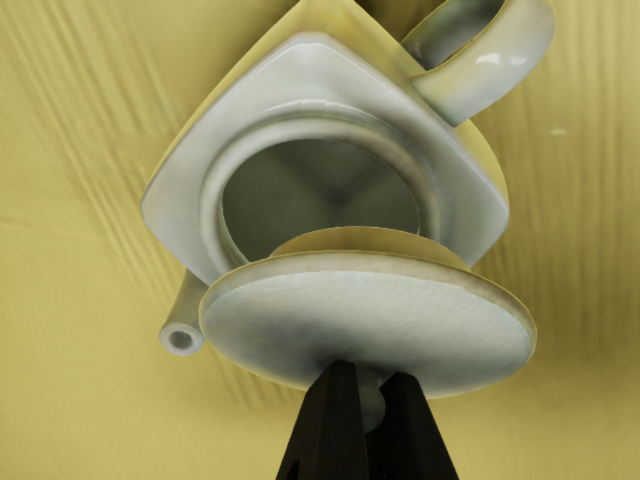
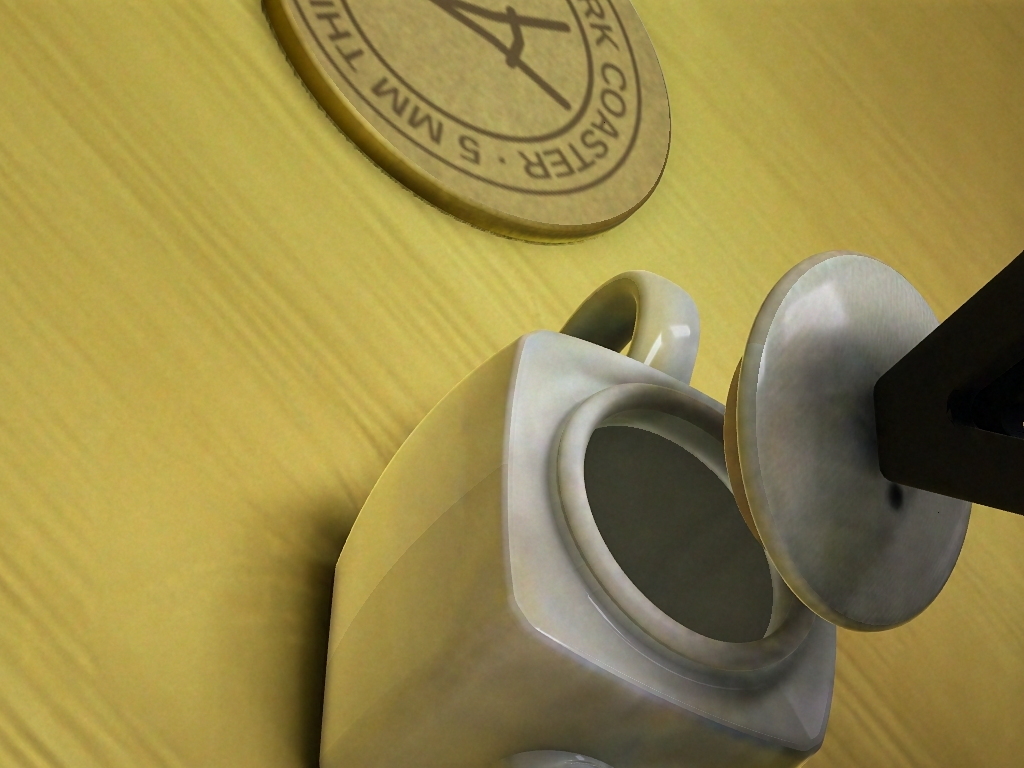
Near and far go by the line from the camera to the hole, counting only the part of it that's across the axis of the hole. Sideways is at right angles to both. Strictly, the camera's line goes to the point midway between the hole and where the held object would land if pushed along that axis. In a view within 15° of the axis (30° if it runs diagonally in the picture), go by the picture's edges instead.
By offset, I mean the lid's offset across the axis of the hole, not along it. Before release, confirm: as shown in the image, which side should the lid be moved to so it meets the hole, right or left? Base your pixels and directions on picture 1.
Left
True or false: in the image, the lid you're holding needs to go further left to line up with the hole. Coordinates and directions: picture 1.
True
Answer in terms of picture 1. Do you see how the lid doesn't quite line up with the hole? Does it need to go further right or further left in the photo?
It needs to go further left.
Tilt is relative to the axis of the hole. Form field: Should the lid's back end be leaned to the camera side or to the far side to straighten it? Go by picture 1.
The back end should be leaned 25° to the camera side.
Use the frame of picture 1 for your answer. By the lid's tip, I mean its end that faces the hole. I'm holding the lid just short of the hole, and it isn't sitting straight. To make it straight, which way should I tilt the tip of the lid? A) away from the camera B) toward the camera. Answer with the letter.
A
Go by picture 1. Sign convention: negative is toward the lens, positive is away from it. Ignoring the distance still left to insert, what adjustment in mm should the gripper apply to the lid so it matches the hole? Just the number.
1.4
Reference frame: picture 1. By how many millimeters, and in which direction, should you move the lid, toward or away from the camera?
1.4 mm away from the camera
